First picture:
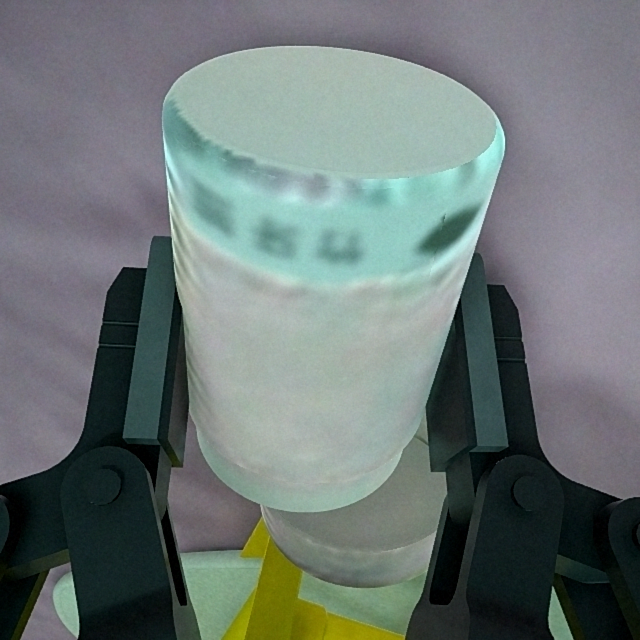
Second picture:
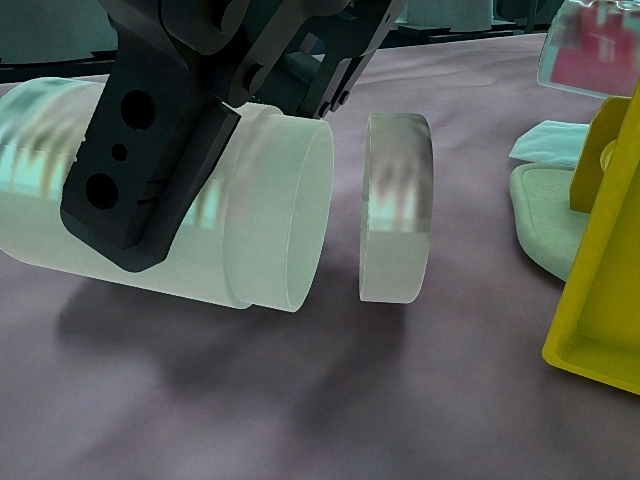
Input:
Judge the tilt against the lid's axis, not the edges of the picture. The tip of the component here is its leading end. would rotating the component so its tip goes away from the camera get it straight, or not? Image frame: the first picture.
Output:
no
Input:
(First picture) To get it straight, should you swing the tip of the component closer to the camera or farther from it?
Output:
closer
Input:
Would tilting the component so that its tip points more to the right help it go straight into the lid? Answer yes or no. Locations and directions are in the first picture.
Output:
yes
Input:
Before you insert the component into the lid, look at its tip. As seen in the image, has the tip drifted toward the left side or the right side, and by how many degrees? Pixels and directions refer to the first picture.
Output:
The left side, 8 degrees
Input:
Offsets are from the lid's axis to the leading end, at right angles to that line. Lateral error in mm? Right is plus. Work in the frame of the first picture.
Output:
-13.2 mm
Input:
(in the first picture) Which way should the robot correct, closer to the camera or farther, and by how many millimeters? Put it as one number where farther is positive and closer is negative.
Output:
-0.8 mm
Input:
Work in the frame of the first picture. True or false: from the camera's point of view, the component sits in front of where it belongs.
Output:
False
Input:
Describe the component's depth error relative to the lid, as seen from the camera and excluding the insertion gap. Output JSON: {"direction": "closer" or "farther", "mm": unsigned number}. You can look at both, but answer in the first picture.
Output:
{"direction": "farther", "mm": 0.8}
